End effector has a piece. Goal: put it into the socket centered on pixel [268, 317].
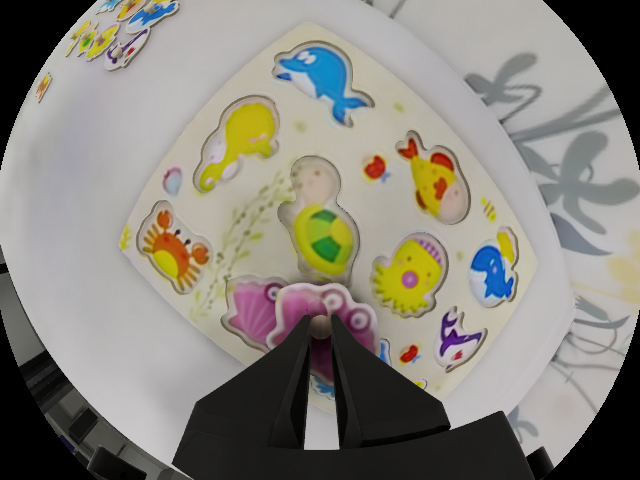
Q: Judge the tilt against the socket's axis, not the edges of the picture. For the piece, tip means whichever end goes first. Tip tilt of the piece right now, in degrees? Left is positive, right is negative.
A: -6°
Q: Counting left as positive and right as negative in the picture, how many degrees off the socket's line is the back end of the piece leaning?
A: 6°
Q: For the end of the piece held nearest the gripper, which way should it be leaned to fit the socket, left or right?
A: right
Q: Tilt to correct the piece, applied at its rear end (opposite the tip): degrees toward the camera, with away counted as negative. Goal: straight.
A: -21°
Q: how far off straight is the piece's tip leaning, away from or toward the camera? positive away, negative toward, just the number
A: +21°
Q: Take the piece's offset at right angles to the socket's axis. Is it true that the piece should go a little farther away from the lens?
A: Yes
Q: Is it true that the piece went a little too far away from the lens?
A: No
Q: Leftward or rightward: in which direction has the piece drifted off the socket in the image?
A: Rightward
